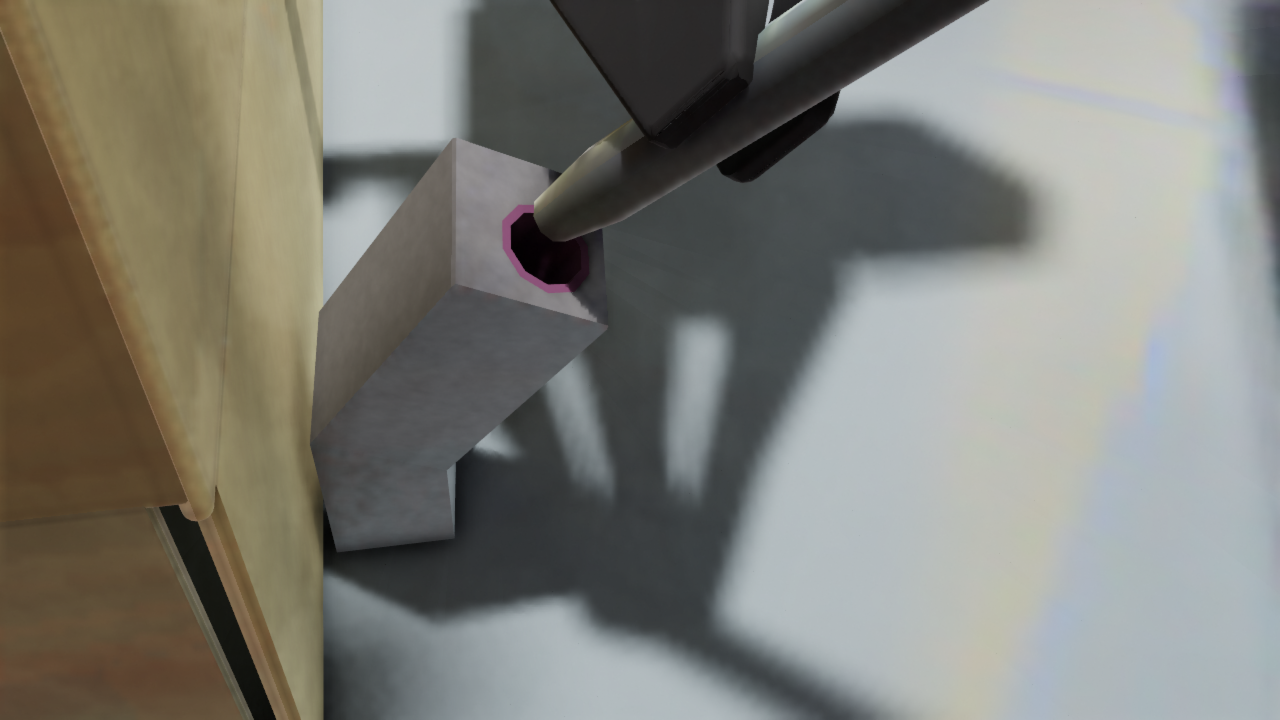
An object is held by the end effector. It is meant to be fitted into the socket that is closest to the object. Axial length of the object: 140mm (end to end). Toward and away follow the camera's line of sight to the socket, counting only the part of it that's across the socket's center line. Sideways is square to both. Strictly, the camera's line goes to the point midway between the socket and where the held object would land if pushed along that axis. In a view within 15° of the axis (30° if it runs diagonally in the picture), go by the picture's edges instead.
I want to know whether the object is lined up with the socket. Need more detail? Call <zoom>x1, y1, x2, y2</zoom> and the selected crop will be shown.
<zoom>450, 100, 690, 340</zoom>
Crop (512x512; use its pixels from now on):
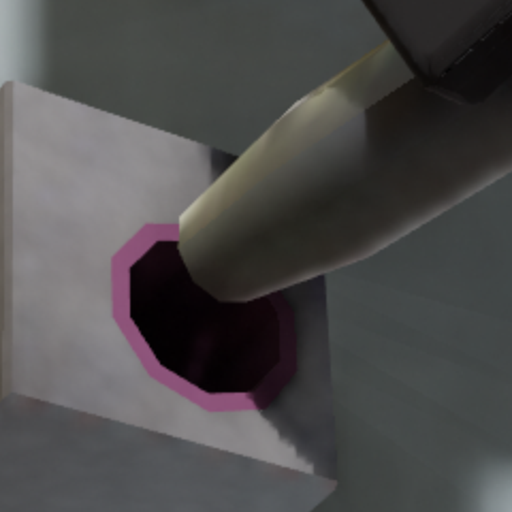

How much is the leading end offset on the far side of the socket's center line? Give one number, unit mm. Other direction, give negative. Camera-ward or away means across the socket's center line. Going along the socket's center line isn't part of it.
2.2

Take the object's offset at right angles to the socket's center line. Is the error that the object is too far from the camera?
Yes

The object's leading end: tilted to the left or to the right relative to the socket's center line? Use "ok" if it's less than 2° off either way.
Left

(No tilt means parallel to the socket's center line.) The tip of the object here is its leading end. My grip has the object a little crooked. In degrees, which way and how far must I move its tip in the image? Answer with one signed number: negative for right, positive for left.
-9°

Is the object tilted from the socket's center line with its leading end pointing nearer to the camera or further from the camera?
Further

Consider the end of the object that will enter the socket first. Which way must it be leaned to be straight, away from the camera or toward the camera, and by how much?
Toward the camera, 5°
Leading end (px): (222, 250)
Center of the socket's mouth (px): (205, 316)
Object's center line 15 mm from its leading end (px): (378, 149)
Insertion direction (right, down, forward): [-0.54, 0.44, 0.71]
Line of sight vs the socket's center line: 45°
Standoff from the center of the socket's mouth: 2.6 mm
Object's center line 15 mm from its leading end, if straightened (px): (359, 105)
